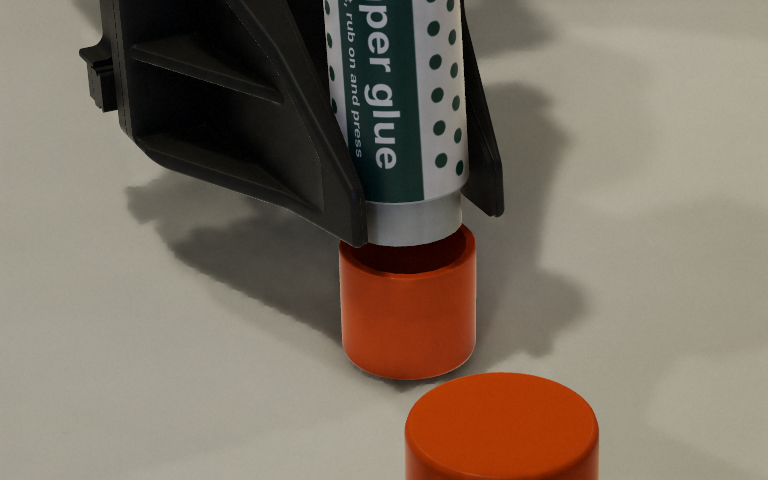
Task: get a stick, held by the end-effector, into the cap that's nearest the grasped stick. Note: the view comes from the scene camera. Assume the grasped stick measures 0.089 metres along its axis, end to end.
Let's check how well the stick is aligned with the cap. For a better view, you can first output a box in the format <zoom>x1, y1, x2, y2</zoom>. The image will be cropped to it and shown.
<zoom>190, 0, 650, 460</zoom>
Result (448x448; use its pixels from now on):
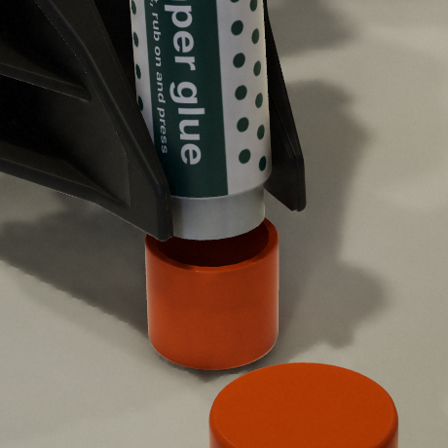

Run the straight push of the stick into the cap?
No. Swing the stick's top 2° right and 7° to the near side, pivoting on its leading end. Then push it straight in.

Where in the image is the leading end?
x=210, y=217

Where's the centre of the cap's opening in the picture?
x=211, y=236

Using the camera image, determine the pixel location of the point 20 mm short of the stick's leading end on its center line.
x=204, y=130

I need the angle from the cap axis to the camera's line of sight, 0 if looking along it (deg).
59

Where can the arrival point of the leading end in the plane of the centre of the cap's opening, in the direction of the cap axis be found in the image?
x=210, y=236

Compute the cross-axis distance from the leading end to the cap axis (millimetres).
0.3
